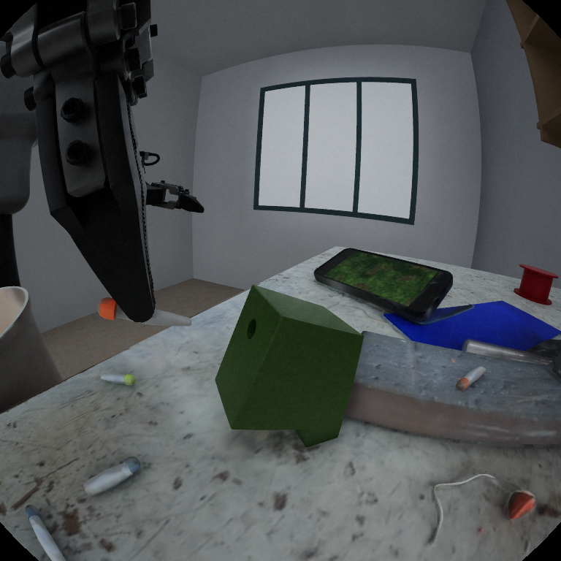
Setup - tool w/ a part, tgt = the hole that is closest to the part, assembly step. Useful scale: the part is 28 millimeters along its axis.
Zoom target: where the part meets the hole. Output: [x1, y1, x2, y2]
[80, 200, 350, 470]
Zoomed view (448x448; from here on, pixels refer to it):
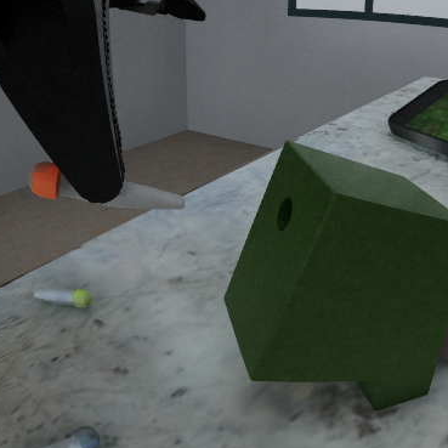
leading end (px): [184, 203]
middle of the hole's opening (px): [284, 214]
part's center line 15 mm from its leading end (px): [99, 189]
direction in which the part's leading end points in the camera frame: [0.87, 0.18, 0.47]
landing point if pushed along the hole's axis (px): [286, 227]
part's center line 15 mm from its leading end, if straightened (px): [101, 180]

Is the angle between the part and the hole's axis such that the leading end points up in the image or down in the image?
up

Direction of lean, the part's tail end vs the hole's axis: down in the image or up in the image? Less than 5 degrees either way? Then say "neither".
down

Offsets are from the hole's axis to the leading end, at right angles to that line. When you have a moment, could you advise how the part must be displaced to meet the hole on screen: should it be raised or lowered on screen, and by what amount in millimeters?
Raised, 2 mm

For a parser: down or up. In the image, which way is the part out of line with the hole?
down

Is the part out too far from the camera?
No
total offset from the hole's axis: 3 mm
